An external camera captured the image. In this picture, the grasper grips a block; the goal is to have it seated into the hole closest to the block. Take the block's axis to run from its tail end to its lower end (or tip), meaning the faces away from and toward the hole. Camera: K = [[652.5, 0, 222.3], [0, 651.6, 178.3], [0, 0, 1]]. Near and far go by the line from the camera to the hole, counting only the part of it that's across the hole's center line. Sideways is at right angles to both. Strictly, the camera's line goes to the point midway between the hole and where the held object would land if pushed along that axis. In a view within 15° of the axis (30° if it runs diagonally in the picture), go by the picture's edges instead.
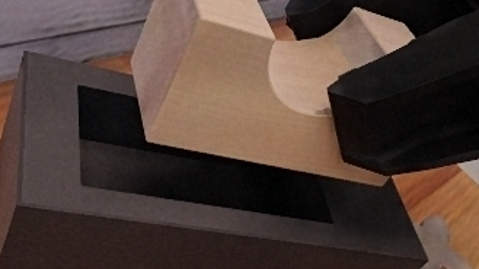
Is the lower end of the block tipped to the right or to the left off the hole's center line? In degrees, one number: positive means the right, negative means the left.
2

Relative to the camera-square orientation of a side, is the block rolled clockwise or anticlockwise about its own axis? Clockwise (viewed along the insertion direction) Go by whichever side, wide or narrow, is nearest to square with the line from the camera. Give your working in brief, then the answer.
Across its lower end, its midline runs from [136, 99] to [361, 148]
Square to the camera, that would run from [146, 62] to [369, 189]
So it's rolled about 32° anticlockwise
=> Anticlockwise

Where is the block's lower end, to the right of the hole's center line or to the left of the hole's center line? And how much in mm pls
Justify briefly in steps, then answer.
Lower end at [258, 126], hole at [207, 155]
Gap along the axis ≈ 13.7 mm
Pushed straight in, it lands at [234, 164]
Its miss has a component of 27.2 px to the right
Scale that way ≈ 4.04 px/mm
Offset = 27.2 / 4.04 = 6.7 mm
=> Right, 6.7 mm

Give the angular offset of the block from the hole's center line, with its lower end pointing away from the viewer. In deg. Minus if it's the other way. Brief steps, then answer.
If it were straight, the block would be seen about 55° from end-on
It's seen about 60° from end-on
Its tail end leans 60 - 55 = 5° away from the viewer, so its lower end points toward the viewer
=> -5
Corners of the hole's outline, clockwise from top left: [77, 84], [302, 132], [334, 224], [80, 185]
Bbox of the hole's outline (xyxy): [77, 84, 334, 224]
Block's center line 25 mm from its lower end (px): [308, 37]
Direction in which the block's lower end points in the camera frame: [-0.40, 0.71, 0.58]
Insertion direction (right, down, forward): [-0.40, 0.65, 0.65]
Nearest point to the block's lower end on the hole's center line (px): [230, 115]
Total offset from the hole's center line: 7.1 mm
